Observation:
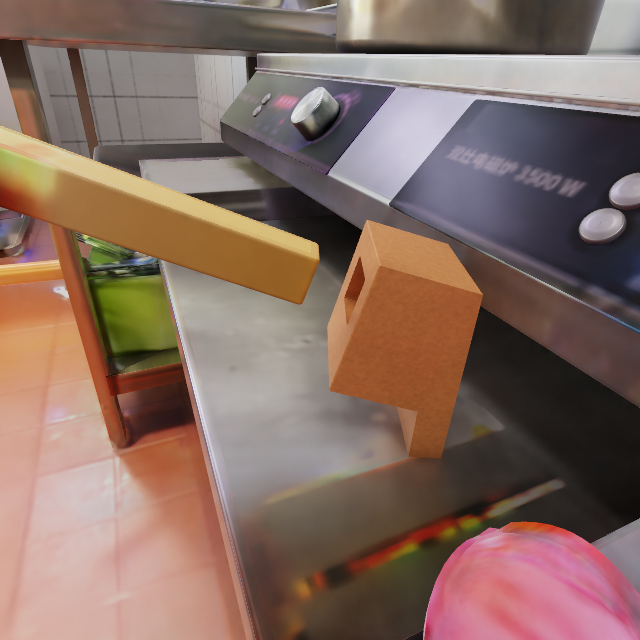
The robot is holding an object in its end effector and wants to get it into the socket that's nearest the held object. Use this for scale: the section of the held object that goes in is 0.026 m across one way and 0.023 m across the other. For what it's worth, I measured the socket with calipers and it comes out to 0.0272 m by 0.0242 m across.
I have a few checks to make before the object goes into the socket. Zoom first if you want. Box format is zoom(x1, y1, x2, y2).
zoom(60, 100, 410, 450)
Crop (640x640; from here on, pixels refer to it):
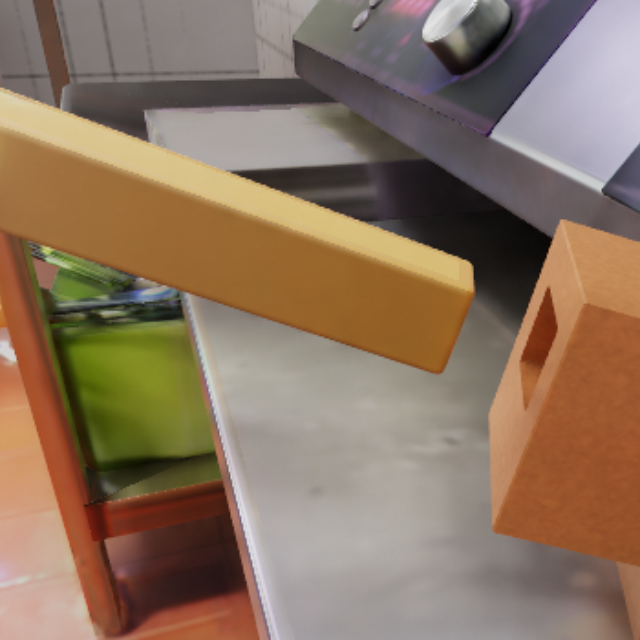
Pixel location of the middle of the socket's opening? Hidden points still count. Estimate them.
(537, 346)
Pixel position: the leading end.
(459, 318)
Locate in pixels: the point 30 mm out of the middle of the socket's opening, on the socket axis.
(422, 315)
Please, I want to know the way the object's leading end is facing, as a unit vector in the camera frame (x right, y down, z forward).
[0.93, 0.31, 0.19]
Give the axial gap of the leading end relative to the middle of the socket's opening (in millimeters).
20.8 mm
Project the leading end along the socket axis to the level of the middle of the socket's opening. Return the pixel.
(538, 340)
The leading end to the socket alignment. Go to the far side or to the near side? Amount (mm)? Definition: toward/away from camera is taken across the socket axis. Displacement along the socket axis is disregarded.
Unclear from this view: somewhere between 2.0 mm to the near side and 8.0 mm to the far side. I'd look again from closer, or from another side.
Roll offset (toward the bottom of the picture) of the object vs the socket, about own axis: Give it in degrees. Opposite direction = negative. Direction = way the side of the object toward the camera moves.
-5
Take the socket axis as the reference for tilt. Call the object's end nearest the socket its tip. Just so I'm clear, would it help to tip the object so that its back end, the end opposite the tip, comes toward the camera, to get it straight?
No
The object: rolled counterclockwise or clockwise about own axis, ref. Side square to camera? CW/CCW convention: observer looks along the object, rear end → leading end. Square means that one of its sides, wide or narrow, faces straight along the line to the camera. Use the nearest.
Clockwise
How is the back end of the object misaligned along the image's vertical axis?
Tilted up
